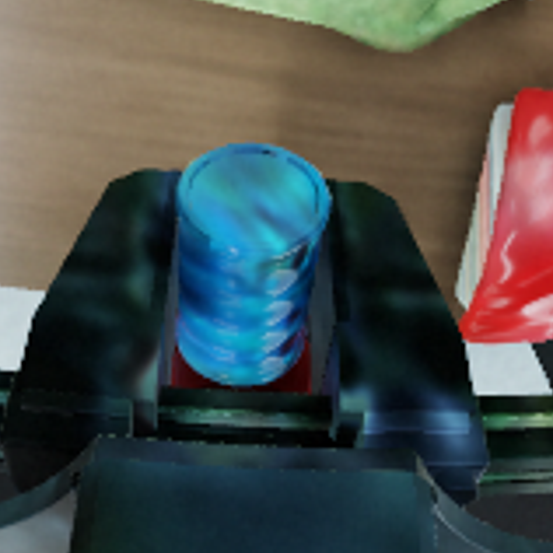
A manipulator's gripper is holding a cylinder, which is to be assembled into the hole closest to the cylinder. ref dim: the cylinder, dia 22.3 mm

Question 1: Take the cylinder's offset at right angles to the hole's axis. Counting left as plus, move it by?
-2 mm
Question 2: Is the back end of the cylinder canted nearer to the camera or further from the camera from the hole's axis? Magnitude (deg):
1° nearer
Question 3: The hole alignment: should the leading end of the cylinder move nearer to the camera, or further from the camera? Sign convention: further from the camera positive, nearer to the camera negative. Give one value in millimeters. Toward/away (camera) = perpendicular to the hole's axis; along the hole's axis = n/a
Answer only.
-7
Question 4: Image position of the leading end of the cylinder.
(240,333)
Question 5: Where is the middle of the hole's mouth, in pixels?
(247,371)
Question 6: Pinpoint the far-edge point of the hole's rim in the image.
(253,314)
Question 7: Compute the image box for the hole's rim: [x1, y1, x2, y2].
[173, 313, 321, 434]
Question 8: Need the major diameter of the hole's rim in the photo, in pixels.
148
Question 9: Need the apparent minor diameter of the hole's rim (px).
120
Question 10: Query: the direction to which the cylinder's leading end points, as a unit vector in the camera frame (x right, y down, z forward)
[-0.06, 0.81, 0.59]
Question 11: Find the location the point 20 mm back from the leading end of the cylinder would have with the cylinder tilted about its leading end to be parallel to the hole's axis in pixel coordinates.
(248,258)
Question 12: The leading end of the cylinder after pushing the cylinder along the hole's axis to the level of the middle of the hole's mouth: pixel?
(240,338)
